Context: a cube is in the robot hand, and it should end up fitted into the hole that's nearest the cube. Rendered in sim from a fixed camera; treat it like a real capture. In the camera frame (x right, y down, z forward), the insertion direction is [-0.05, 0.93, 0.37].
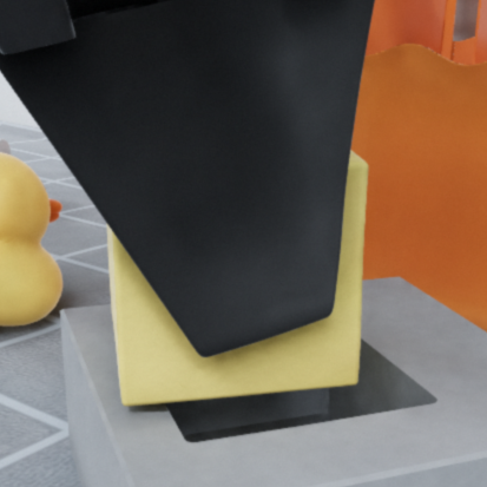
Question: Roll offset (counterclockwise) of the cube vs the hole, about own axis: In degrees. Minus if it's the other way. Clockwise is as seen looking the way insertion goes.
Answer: -8
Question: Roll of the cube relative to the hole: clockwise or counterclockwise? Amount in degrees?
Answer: Clockwise, 8 degrees
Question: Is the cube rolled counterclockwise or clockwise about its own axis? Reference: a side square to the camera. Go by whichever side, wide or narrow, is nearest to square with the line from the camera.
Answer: Counterclockwise
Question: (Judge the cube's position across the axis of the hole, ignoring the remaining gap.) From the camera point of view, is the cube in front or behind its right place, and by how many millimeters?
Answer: Behind, 1.9 mm
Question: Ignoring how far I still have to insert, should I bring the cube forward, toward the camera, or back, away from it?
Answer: I should bring it forward.
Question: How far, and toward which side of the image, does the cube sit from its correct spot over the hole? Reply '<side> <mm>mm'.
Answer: left 8.1mm
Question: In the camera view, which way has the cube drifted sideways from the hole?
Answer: To the left
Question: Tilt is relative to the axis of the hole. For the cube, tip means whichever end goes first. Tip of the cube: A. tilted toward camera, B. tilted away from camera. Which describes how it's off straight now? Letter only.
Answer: B
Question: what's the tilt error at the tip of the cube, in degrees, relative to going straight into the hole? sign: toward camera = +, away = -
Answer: -2°
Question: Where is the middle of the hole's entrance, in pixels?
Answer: [275, 368]
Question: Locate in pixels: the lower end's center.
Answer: [226, 348]
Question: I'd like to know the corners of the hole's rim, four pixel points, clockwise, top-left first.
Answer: [128, 338], [335, 314], [440, 402], [187, 445]
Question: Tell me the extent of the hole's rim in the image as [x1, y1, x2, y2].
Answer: [128, 314, 440, 445]
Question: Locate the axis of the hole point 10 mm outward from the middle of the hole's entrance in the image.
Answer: [276, 311]
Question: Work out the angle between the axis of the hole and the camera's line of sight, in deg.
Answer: 65 degrees
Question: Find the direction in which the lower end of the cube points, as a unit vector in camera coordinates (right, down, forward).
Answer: [-0.04, 0.91, 0.40]
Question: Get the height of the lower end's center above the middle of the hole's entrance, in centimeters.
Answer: 0.25 cm
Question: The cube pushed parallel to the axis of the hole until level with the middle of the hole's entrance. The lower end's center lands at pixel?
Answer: [226, 362]
